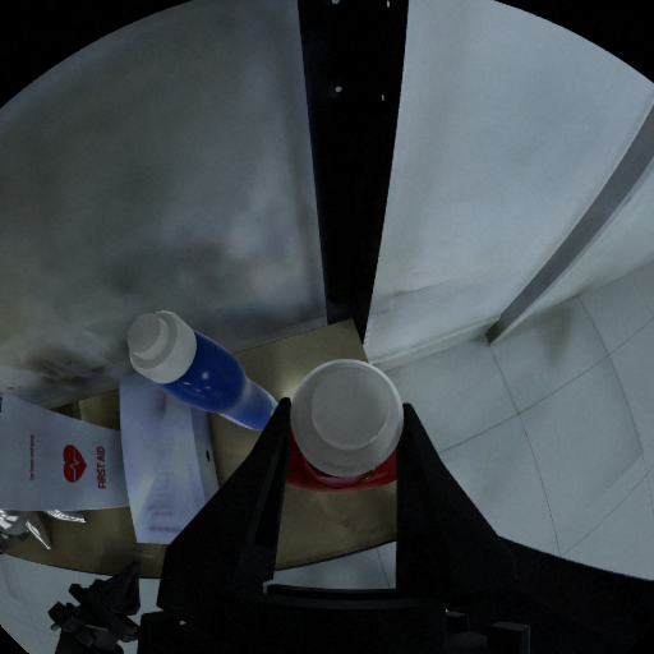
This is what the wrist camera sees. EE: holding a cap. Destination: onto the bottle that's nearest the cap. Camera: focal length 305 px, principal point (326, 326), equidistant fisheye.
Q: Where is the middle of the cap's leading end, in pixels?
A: (344, 423)
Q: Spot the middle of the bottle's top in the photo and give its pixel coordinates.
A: (339, 450)
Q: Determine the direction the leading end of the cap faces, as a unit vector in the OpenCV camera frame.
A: [0.01, 0.49, 0.87]
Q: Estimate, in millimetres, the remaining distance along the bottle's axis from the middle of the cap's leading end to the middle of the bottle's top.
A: Can't tell exactly from nearly end-on: probably 15 to 32 mm. A look from the side would settle it.
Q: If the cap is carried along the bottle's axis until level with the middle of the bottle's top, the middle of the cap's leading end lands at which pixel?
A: (344, 429)
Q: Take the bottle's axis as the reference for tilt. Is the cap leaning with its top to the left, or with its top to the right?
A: Top to the right
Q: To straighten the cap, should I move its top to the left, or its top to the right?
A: Top to the left
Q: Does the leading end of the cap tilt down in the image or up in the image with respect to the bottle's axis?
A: down
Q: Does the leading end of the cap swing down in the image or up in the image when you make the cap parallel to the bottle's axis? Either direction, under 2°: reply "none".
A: up
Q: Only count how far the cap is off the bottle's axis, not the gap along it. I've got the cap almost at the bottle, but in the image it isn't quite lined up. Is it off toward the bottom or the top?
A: top
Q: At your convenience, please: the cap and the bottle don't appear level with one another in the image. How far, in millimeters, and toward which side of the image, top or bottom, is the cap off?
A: Toward the top, 11 mm
